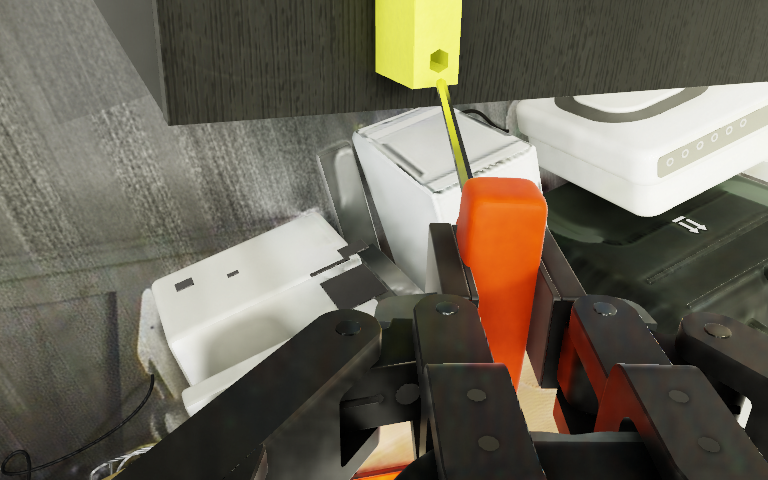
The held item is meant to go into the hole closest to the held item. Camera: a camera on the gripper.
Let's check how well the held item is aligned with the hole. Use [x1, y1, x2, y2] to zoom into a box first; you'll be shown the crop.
[400, 40, 500, 140]
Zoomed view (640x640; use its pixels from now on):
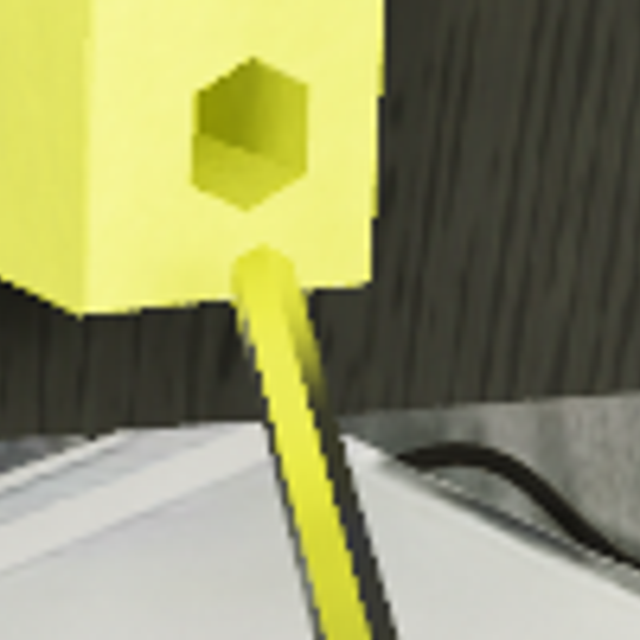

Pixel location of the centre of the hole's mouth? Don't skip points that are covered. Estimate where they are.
(249, 134)

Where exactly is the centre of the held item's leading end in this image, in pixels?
(261, 271)

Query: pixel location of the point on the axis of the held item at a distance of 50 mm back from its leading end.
(320, 550)

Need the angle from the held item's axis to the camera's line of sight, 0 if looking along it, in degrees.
19.1°

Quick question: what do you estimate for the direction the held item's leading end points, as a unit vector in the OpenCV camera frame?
[0.00, -0.53, 0.85]

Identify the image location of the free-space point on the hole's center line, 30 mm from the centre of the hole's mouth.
(483, 220)

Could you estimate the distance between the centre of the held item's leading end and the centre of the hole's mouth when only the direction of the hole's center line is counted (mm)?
5.9 mm

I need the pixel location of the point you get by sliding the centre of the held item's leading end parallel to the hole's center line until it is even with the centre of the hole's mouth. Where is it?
(219, 254)

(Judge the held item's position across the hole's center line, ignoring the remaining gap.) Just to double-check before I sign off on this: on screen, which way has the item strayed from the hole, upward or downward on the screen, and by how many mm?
Downward, 8.2 mm

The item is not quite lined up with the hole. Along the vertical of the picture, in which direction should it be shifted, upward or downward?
Upward

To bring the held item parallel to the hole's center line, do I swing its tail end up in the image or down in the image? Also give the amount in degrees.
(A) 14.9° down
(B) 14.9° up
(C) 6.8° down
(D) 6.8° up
B

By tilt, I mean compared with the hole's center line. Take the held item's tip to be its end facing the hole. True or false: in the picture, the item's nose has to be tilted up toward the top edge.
False

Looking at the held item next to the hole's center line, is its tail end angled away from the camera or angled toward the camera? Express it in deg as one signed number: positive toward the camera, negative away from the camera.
21.6

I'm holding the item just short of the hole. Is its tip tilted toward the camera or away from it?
Away from the camera.

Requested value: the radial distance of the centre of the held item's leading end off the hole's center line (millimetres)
8.3 mm
